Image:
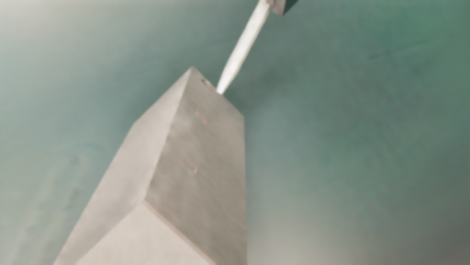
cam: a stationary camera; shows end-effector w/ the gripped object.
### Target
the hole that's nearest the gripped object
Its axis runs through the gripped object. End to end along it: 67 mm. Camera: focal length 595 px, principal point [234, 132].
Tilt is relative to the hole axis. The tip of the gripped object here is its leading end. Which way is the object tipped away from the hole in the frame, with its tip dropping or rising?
dropping
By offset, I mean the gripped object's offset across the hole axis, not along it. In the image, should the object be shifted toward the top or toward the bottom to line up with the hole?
Toward the bottom
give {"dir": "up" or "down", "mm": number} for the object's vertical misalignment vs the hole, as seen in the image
{"dir": "up", "mm": 1.5}
